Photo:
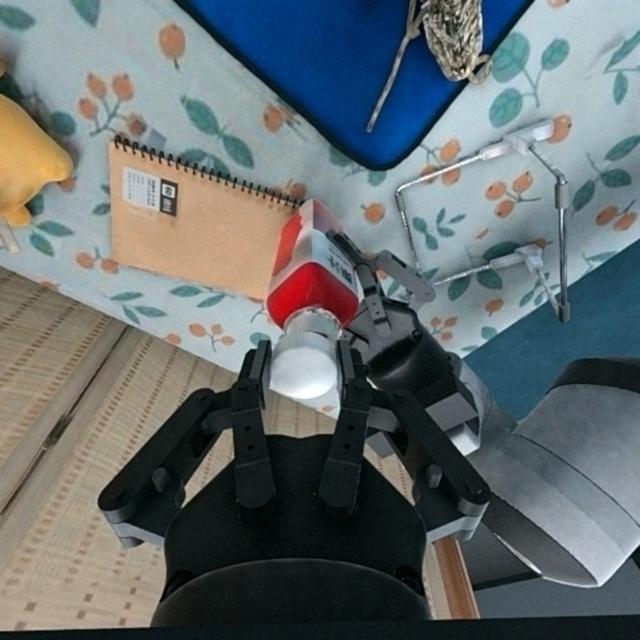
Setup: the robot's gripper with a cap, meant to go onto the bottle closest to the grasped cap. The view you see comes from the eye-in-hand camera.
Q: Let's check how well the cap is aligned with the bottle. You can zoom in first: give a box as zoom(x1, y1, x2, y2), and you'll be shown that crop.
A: zoom(240, 300, 350, 410)
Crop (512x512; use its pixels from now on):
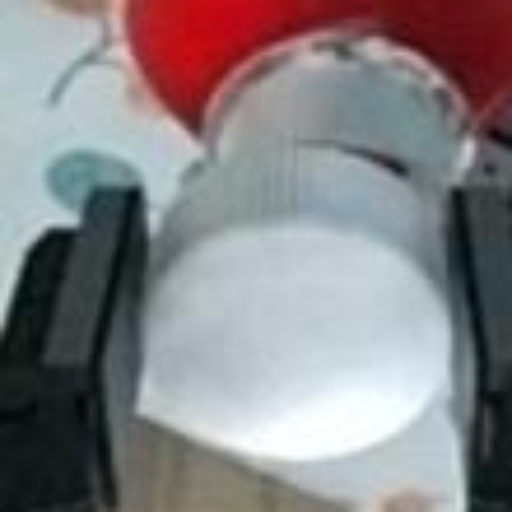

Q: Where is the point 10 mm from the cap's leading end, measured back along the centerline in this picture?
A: (297, 315)

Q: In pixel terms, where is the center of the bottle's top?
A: (337, 226)

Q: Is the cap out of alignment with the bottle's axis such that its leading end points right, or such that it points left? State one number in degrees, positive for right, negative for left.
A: 0

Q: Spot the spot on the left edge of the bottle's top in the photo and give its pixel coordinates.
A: (217, 225)

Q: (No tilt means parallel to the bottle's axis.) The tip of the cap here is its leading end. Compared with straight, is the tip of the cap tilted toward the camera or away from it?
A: The tip is tilted 9° away from the camera.

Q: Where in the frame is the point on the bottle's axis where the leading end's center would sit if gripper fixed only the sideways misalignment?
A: (336, 265)

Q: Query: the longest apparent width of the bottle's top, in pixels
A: 234

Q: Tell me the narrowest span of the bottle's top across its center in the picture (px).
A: 165

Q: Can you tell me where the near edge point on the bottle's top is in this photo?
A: (339, 137)

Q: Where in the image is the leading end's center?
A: (299, 268)

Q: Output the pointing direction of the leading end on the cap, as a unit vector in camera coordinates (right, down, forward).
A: [-0.02, -0.52, 0.85]

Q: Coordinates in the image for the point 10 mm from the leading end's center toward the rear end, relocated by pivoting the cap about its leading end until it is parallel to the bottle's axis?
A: (297, 323)

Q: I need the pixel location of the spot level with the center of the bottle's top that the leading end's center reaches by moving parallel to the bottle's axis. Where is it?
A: (300, 229)
